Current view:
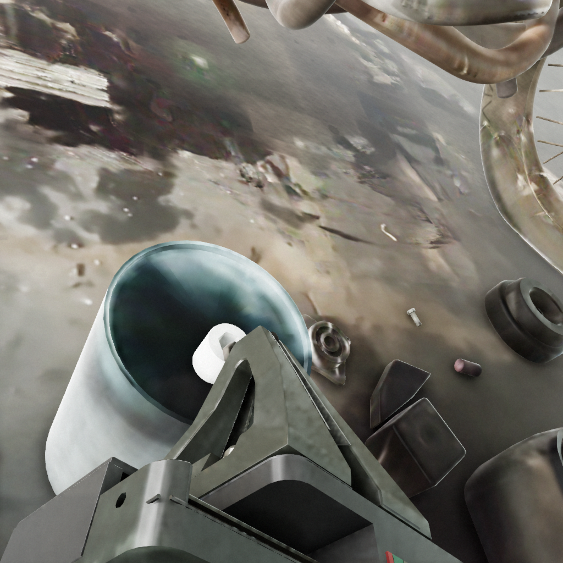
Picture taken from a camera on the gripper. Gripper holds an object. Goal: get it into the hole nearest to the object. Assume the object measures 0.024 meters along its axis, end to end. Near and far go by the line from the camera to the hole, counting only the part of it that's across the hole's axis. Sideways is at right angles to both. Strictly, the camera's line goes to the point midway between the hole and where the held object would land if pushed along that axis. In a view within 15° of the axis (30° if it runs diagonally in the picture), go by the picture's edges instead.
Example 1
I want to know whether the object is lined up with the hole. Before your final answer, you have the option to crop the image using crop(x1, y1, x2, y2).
crop(180, 310, 280, 410)
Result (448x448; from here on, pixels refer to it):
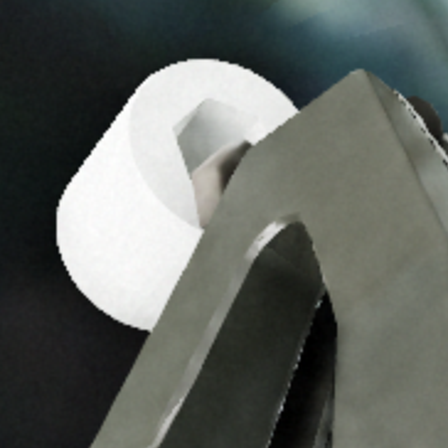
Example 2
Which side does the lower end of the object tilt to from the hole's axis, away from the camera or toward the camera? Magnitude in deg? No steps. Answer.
1° away
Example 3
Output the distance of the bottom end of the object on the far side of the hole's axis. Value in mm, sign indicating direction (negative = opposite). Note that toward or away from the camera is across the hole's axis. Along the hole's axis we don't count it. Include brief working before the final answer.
Lower end at [227, 200], hole at [225, 147]
Gap along the axis ≈ 3.2 mm
Pushed straight in, it lands at [212, 218]
Its miss has a component of 62.7 px toward the camera
Scale that way ≈ 9.09 px/mm
Offset = 62.7 / 9.09 = 6.9 mm
So: -6.9
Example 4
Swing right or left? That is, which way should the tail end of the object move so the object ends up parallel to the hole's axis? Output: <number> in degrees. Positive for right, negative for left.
-19
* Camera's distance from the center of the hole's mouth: 20.0 cm
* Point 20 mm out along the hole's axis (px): [321, 27]
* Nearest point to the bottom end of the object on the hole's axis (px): [240, 129]
